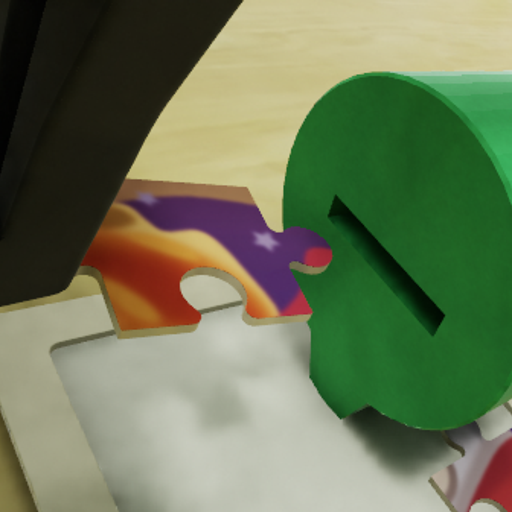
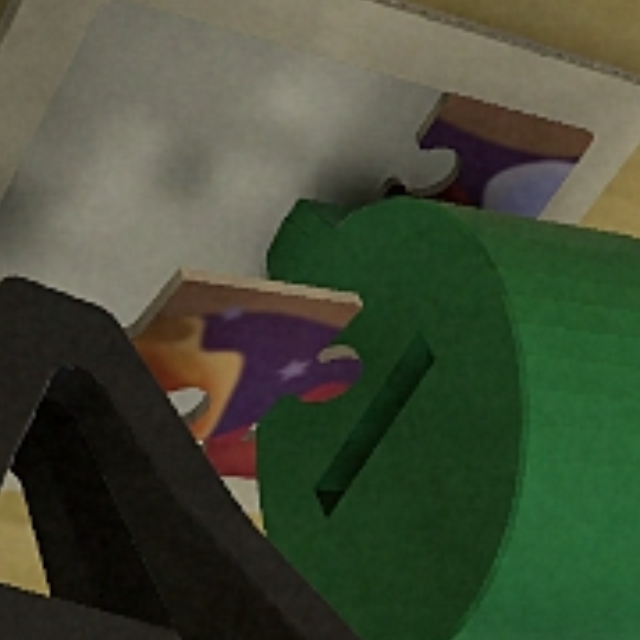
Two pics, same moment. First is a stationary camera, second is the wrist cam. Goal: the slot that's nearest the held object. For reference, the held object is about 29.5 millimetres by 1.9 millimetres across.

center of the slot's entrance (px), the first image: (382, 262)
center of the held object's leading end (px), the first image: (327, 250)
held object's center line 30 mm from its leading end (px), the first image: (161, 251)
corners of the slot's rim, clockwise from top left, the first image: (335, 193), (445, 315), (432, 337), (327, 217)
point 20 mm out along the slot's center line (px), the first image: (289, 288)
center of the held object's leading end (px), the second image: (352, 377)
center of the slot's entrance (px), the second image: (371, 427)
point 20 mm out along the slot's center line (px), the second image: (249, 417)
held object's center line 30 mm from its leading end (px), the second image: (180, 359)
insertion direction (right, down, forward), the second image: [0.86, 0.14, 0.48]
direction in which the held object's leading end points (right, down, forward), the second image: [0.75, 0.14, 0.64]
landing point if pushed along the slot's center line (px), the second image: (392, 381)
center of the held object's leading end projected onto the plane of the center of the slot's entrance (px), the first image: (355, 243)
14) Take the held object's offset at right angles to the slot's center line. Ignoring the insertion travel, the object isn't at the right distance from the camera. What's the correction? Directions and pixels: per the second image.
Move it farther from the camera.
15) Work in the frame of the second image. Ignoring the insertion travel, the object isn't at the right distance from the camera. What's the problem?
It's too close to the camera.
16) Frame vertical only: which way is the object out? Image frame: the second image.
Toward the top
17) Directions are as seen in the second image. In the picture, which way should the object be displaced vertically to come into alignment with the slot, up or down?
Down
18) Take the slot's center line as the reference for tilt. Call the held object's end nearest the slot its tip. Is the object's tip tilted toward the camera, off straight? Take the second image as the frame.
No.
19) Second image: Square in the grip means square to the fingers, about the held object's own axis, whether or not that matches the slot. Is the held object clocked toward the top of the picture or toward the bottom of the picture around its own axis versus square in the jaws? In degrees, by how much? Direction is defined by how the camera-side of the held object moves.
0 degrees
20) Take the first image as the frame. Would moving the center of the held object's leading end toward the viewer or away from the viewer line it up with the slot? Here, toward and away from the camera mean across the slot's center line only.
toward
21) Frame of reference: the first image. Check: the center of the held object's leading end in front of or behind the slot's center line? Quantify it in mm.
behind, 6 mm
